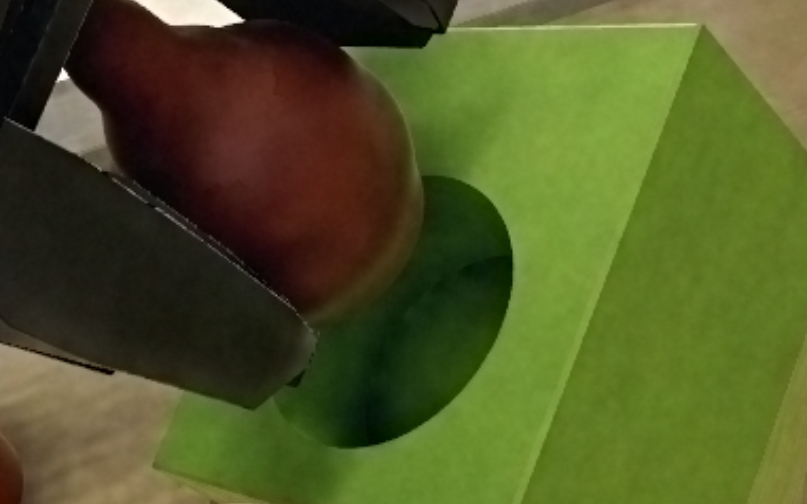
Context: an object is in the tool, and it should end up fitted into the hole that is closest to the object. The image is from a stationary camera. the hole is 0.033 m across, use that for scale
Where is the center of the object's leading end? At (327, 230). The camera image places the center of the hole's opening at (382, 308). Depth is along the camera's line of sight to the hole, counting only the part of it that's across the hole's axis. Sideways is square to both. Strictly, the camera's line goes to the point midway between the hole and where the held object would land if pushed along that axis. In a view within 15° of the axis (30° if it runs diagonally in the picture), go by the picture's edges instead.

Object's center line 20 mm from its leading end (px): (228, 146)
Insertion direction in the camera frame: [0.64, 0.40, 0.66]
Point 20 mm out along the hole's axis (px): (269, 225)
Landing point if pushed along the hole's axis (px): (337, 238)
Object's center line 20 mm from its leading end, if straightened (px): (215, 145)

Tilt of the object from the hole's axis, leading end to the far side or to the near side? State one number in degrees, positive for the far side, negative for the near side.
5.4

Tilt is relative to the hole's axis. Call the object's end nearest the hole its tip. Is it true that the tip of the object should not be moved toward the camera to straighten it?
No

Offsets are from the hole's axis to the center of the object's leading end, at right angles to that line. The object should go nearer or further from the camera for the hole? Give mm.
Nearer, 12.9 mm.

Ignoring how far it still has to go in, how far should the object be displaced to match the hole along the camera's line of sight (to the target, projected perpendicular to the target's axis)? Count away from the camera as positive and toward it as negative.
-12.9 mm

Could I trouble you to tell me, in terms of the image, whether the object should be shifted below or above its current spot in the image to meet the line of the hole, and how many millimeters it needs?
Below, 3.3 mm
